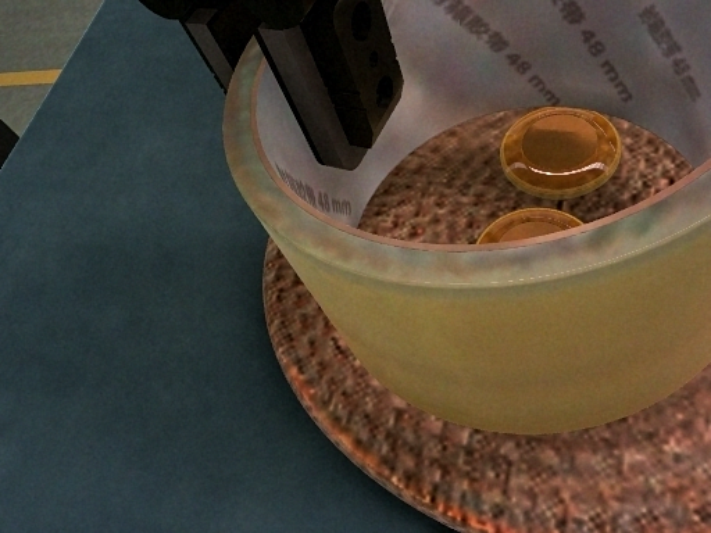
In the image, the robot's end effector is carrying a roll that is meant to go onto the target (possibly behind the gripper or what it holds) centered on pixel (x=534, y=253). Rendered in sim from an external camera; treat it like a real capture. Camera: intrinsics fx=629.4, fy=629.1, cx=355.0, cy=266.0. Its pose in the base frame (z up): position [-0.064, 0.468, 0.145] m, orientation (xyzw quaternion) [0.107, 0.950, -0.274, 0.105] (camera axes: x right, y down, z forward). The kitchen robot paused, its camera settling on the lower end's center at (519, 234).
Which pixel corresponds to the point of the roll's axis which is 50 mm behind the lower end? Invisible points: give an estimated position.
(490, 49)

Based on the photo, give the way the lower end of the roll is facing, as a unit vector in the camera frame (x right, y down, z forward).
[0.30, 0.54, 0.79]

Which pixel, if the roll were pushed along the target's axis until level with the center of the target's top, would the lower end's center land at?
(522, 262)

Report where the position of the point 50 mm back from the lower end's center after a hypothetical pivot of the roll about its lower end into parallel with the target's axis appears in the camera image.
(506, 57)

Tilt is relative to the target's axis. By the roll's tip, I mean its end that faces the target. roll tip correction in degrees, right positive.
-3

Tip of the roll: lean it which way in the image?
Left

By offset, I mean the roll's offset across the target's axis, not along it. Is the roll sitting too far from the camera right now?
No

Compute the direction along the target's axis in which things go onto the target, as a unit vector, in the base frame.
[0.00, 0.00, -1.00]

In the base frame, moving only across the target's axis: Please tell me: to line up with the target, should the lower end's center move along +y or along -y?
-y

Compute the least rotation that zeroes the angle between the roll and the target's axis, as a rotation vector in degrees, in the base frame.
[-3, -2, 0]

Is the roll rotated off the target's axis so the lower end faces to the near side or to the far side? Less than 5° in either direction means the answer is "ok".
ok

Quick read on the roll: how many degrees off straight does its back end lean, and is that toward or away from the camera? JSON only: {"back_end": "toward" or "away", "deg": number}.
{"back_end": "away", "deg": 3}

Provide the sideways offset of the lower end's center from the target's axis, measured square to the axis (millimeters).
4 mm
